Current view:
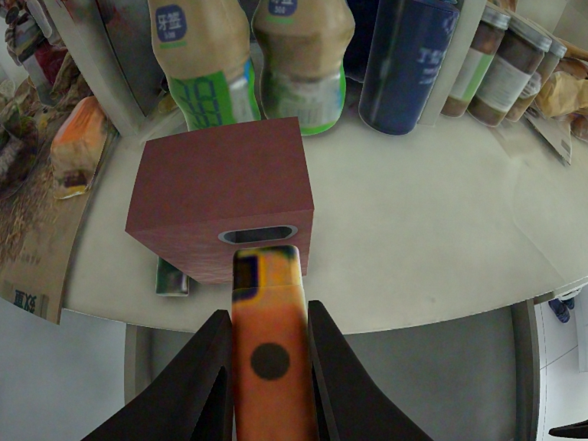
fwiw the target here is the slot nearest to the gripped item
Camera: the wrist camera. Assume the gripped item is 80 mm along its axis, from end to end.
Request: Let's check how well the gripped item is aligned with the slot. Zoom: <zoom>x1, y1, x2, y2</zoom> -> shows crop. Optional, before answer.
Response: <zoom>120, 161, 400, 441</zoom>
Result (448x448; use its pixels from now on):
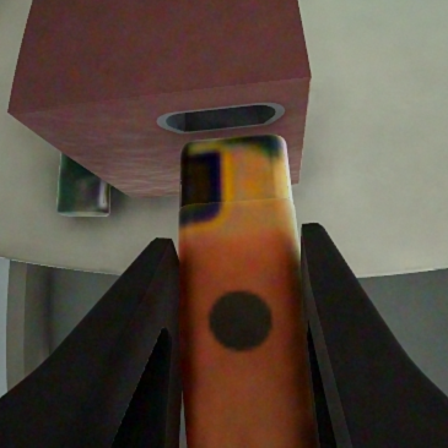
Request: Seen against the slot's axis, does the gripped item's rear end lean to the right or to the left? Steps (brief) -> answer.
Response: Leading end at (233, 146)
50 mm back along its center line: (249, 394)
If it were straight, that would be at (257, 386)
The difference has a component of 9.6 px to the left
At about 5.54 px/mm, that's 9.6 / 5.54 = 1.7 mm
Its rear end leans asin(1.7 / 50) = 2° that way, so its leading end points to the right
=> left
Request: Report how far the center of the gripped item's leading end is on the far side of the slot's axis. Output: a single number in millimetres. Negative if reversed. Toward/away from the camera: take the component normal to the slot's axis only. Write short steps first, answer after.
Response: Leading end at (233, 146), slot at (220, 119)
Gap along the axis ≈ 5.4 mm
Pushed straight in, it lands at (231, 122)
Its miss has a component of 4.4 px further from the camera
Scale that way ≈ 1.83 px/mm
Offset = 4.4 / 1.83 = 2.4 mm
=> 2.4
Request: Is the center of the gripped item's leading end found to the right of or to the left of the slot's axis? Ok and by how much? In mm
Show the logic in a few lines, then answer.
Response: Leading end at (233, 146), slot at (220, 119)
Gap along the axis ≈ 5.4 mm
Pushed straight in, it lands at (231, 122)
Its miss has a component of 10.3 px to the right
Scale that way ≈ 4.66 px/mm
Offset = 10.3 / 4.66 = 2.2 mm
=> right, 2.2 mm
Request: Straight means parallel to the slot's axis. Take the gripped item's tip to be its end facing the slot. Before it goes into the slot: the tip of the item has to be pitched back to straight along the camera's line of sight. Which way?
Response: Toward the lens
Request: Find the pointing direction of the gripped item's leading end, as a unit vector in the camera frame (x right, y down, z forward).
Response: [-0.09, -0.81, 0.58]
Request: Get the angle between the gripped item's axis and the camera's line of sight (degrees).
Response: 61°
